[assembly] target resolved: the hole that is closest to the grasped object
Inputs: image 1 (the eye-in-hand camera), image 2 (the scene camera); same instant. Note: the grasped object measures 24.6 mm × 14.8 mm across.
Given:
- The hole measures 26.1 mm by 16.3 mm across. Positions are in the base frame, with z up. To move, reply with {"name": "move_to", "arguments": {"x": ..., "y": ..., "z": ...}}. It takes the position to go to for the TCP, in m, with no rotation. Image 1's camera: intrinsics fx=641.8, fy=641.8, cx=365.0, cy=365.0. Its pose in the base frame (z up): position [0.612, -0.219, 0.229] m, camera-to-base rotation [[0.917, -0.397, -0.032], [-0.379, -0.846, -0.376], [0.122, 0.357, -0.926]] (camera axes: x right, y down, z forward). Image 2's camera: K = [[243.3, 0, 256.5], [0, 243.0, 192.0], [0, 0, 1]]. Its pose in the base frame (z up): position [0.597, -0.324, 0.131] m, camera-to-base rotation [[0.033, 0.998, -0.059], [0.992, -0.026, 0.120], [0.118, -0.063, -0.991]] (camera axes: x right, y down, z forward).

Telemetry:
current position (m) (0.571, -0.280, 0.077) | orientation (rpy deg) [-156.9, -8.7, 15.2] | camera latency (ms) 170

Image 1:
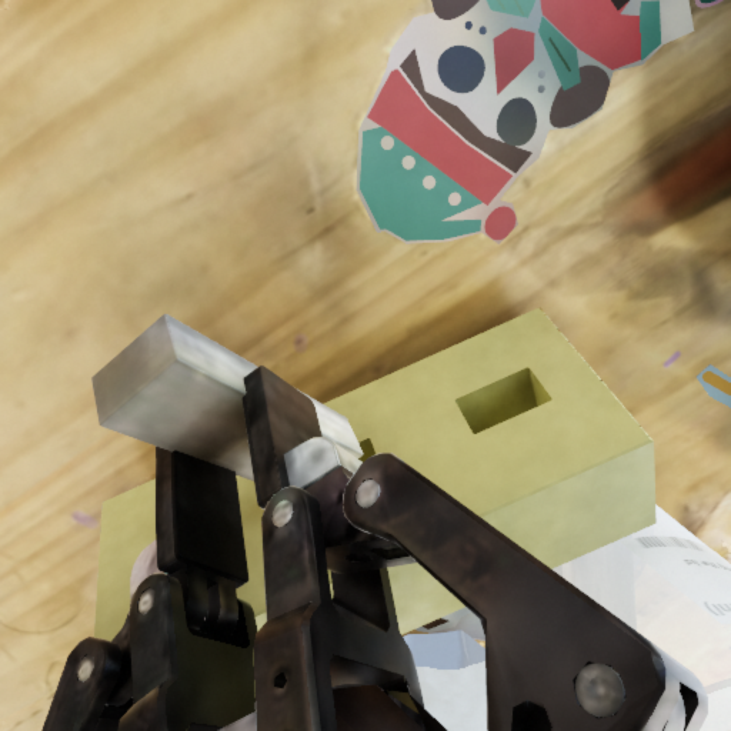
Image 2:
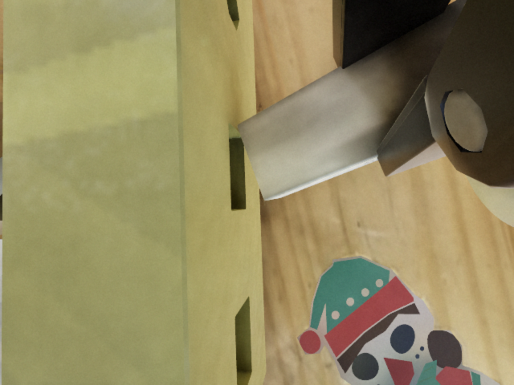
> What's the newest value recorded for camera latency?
170 ms
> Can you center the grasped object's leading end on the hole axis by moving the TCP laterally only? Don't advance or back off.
{"name": "move_to", "arguments": {"x": 0.573, "y": -0.280, "z": 0.078}}
